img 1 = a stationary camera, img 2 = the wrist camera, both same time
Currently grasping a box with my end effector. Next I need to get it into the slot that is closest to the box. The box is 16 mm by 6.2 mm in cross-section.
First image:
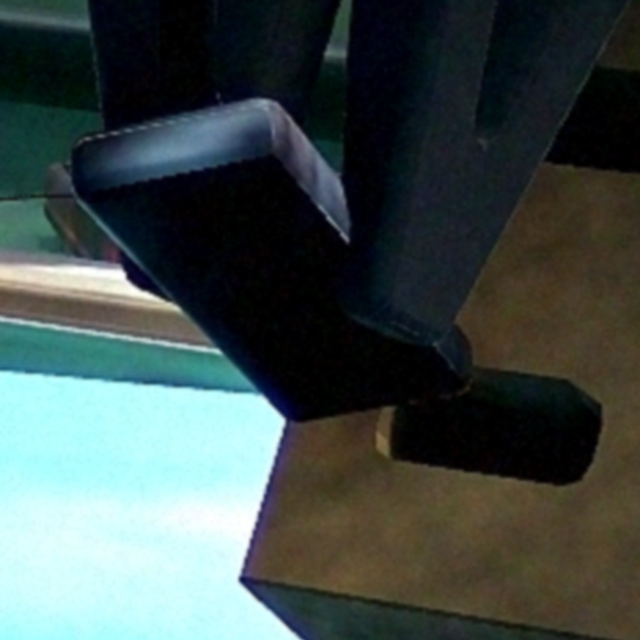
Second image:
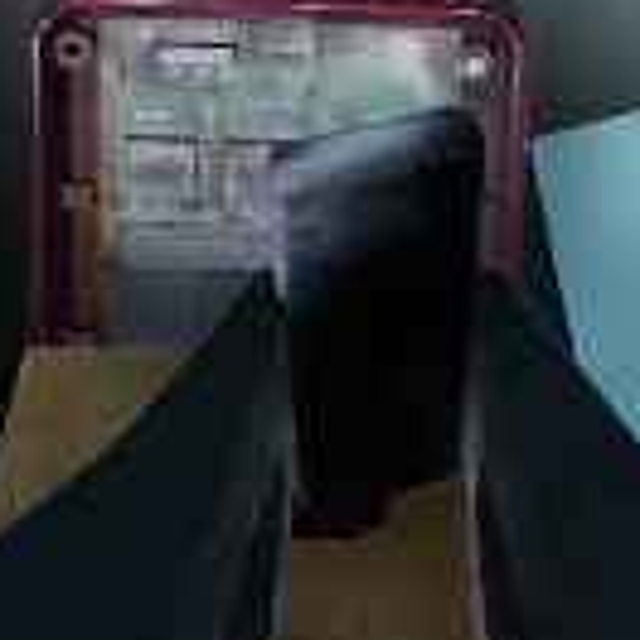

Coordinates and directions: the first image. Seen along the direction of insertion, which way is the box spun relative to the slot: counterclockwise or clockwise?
It's spun counterclockwise.
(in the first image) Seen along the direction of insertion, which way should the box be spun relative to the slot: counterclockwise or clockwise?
It should be spun clockwise.
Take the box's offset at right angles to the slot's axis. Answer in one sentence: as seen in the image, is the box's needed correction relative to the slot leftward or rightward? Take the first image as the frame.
Its needed correction is rightward.
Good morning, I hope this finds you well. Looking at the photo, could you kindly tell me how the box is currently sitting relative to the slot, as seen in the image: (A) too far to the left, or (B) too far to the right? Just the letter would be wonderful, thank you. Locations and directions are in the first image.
A
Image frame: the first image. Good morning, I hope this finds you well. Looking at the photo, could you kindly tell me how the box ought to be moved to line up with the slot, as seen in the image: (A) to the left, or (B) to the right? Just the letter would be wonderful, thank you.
B
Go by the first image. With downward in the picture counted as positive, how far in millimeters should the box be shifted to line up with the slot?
+3 mm
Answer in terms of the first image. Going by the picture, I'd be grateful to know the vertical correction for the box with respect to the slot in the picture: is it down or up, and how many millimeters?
Down, 3 mm
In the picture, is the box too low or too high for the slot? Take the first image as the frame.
It's too high in the picture.
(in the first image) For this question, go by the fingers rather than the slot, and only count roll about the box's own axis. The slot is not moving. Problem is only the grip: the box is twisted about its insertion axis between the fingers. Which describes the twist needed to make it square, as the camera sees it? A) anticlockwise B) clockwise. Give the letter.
B
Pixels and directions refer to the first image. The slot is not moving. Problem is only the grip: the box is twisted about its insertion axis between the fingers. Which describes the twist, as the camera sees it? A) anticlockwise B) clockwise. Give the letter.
A
